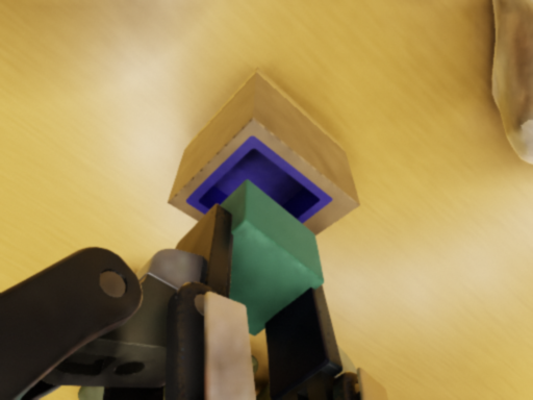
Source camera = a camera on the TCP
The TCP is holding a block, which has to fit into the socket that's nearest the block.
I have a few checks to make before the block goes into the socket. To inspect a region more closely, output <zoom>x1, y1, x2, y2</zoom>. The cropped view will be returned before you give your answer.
<zoom>110, 70, 350, 310</zoom>
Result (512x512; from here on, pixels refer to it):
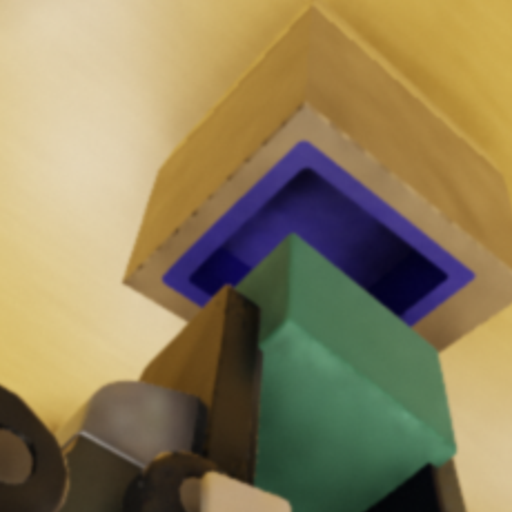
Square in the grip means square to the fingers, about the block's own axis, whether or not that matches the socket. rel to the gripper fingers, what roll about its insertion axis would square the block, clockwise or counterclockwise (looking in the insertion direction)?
counterclockwise
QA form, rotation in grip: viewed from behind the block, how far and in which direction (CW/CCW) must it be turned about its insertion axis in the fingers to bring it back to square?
2.3° CCW
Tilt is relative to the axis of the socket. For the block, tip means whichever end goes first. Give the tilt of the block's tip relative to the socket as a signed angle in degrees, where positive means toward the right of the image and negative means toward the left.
-2.8°
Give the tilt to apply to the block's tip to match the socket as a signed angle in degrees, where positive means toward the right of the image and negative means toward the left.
+2.8°
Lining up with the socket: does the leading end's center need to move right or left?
Right
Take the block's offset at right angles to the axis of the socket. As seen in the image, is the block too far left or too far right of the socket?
Too far left
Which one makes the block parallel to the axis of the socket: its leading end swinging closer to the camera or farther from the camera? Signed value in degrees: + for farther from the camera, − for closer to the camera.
-10.5
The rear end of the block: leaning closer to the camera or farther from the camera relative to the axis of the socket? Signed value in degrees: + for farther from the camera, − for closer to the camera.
-10.5
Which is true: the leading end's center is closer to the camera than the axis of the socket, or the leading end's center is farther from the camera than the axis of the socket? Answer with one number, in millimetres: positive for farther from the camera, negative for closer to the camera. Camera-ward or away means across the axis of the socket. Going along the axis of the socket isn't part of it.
-0.3
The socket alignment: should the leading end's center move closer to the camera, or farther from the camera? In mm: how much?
Farther, 0.3 mm
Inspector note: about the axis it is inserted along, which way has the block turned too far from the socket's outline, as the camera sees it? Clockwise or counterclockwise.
clockwise
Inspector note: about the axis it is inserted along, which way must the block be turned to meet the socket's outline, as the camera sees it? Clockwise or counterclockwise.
counterclockwise
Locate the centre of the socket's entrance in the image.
(318, 279)
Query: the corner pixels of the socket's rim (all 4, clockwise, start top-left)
(183, 280), (306, 164), (454, 278), (328, 371)
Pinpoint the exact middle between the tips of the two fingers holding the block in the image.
(304, 397)
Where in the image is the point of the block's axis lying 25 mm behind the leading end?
(305, 455)
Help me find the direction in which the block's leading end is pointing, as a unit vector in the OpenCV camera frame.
[-0.05, -0.50, 0.86]
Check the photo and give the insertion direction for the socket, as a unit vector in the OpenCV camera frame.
[0.01, -0.65, 0.76]
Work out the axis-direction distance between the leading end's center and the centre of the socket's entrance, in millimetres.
20.0 mm
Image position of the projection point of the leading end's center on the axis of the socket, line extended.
(315, 355)
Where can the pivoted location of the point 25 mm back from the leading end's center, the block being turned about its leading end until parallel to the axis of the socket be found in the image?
(296, 476)
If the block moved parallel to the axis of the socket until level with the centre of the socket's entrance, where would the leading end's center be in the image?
(306, 278)
